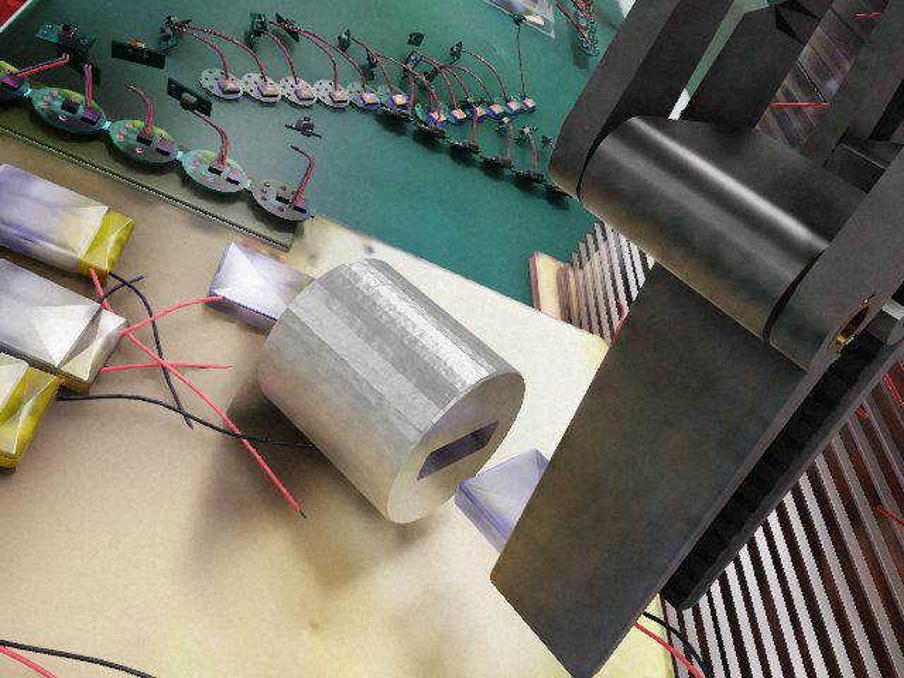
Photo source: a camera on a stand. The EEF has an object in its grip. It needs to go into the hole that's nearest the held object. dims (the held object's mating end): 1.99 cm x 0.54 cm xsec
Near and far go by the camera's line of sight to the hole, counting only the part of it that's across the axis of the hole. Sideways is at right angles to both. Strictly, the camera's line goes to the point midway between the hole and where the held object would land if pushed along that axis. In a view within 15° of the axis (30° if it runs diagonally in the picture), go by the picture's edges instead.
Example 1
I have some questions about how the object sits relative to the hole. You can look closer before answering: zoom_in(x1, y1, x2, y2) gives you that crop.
zoom_in(340, 168, 850, 678)
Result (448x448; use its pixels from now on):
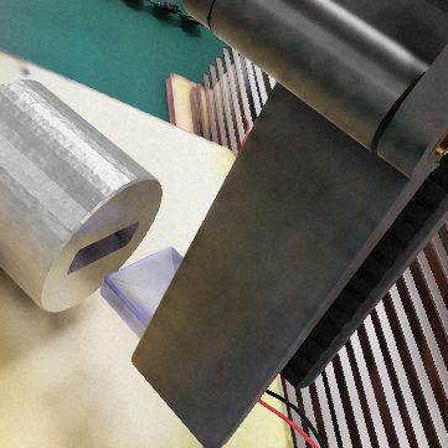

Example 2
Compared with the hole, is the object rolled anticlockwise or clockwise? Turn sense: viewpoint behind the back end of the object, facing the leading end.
anticlockwise

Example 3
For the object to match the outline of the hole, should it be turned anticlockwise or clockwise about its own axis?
clockwise
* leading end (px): (135, 267)

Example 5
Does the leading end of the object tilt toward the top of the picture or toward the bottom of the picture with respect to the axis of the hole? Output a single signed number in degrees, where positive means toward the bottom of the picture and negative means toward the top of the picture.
-4.2

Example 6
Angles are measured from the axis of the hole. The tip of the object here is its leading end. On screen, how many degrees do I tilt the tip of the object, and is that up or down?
4.2°, down
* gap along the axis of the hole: 8 mm
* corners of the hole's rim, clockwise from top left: (77, 250), (141, 220), (128, 244), (65, 276)
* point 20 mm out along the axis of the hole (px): (173, 310)
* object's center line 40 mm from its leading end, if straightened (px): (290, 407)
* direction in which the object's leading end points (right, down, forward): [-0.61, -0.60, 0.51]
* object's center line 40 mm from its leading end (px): (277, 418)
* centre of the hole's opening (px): (104, 247)

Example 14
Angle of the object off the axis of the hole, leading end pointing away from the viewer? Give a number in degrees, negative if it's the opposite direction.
5.7

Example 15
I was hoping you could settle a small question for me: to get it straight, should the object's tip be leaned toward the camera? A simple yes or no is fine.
Yes

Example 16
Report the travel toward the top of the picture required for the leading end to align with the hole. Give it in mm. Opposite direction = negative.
-1

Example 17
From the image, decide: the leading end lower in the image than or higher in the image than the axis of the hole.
higher
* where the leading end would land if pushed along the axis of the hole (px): (107, 241)
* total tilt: 7.1 degrees
